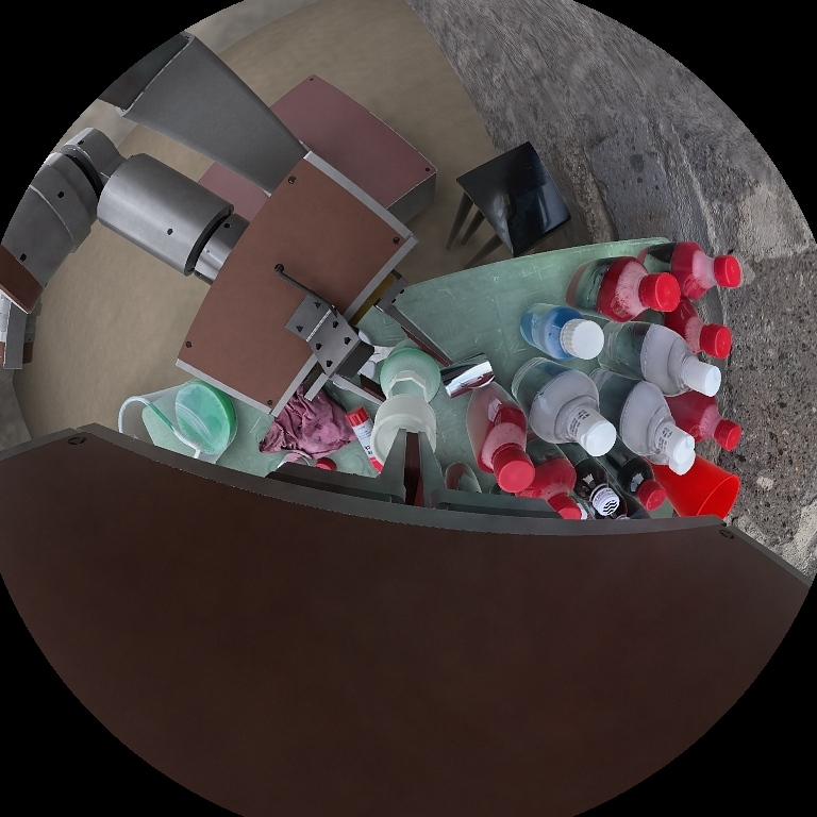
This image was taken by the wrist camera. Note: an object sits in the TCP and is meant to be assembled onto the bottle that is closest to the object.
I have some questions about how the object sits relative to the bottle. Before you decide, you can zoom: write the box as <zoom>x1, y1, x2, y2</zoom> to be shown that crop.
<zoom>360, 350, 480, 470</zoom>
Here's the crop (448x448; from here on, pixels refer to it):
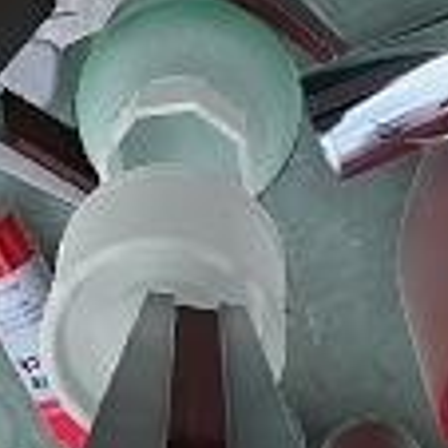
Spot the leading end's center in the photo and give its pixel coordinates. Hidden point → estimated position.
(172,267)
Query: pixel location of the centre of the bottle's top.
(174,176)
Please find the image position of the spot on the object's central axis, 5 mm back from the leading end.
(170,281)
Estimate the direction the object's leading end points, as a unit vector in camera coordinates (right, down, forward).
[0.04, -0.35, 0.94]
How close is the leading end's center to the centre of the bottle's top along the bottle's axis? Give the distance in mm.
28 mm
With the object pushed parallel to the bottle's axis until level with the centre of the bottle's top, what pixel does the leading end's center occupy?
(182,201)
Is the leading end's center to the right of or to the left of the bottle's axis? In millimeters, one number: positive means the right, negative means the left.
+2
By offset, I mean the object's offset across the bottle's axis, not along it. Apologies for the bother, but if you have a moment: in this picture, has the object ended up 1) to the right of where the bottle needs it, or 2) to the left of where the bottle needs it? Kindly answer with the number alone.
1
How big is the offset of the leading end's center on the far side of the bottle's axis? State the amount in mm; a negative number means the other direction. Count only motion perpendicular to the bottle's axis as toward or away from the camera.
+4
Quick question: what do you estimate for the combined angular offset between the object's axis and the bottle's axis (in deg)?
1°
